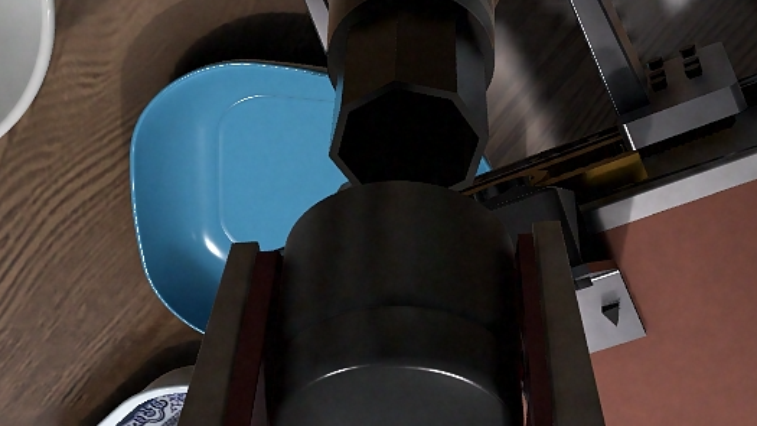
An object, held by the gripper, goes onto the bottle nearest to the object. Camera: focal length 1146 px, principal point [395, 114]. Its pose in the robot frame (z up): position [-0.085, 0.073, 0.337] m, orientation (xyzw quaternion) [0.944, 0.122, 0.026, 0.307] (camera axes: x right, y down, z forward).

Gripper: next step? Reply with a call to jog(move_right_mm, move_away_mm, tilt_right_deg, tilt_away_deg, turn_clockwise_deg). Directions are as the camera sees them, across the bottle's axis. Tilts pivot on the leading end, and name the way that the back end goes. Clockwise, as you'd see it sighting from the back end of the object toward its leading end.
jog(0.8, 4.3, -1, -6, 0)

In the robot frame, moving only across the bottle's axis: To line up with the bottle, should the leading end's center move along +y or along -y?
-y

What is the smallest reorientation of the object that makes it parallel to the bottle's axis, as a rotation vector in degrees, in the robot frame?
[-6, -2, 0]

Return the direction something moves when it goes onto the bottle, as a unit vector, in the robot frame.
[0.00, 0.00, -1.00]

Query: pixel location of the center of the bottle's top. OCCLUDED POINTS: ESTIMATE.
[408, 146]

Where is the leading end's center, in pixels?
[399, 262]

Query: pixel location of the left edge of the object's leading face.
[284, 259]

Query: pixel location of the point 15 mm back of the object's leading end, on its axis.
[397, 353]

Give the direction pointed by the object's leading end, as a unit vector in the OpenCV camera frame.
[0.01, -0.67, 0.74]

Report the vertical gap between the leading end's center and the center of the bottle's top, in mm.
31

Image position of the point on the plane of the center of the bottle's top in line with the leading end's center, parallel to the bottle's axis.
[403, 124]

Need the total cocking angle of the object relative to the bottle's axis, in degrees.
6
